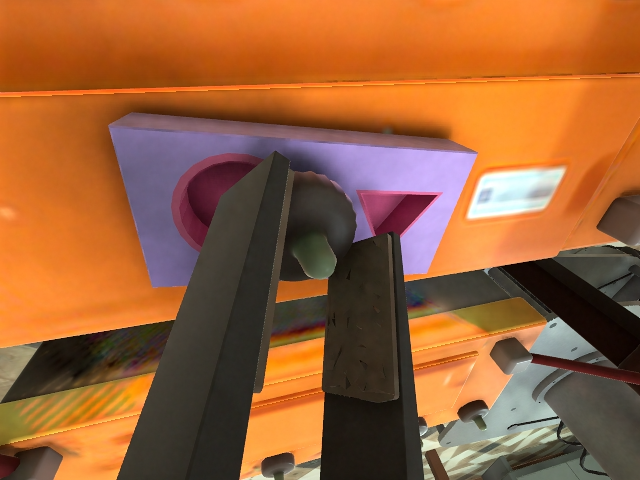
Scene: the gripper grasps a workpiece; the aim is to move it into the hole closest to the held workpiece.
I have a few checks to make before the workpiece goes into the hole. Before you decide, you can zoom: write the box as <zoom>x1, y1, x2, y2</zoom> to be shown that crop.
<zoom>60, 30, 420, 390</zoom>
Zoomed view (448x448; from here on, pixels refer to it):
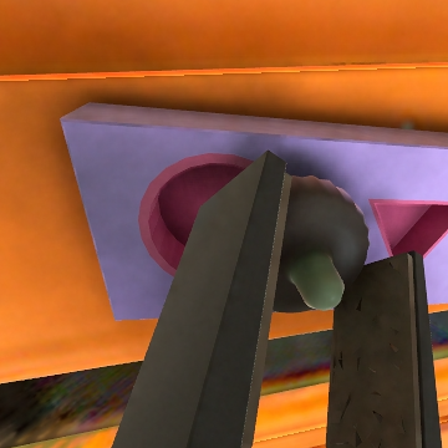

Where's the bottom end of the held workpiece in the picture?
(294, 239)

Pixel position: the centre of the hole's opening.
(223, 230)

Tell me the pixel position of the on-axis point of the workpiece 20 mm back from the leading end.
(321, 286)

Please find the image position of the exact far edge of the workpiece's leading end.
(297, 292)

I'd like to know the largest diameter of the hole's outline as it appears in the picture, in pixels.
144 px

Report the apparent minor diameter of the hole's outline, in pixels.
121 px

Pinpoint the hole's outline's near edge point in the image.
(211, 162)

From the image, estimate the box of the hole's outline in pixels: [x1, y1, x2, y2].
[148, 162, 291, 284]

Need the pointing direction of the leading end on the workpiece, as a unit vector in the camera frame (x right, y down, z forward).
[-0.35, -0.55, 0.76]

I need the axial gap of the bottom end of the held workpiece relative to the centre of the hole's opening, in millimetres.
11.4 mm

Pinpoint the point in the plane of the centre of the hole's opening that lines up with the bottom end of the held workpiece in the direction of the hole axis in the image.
(289, 219)

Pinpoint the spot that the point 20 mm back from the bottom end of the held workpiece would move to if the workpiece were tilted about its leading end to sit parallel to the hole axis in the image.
(308, 286)

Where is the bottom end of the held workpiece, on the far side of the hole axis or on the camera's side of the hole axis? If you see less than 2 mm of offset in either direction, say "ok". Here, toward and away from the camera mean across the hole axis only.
ok

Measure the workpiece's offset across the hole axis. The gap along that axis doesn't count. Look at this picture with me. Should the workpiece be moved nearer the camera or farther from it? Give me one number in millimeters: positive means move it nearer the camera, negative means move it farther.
-1.2 mm

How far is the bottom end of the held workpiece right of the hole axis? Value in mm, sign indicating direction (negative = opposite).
18.4

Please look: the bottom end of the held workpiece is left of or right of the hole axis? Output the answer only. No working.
Right

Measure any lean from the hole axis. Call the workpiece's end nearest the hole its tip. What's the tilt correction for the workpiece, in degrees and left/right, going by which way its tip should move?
8° right

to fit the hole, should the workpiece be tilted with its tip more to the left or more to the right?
right

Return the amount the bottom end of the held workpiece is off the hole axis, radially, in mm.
18.4 mm
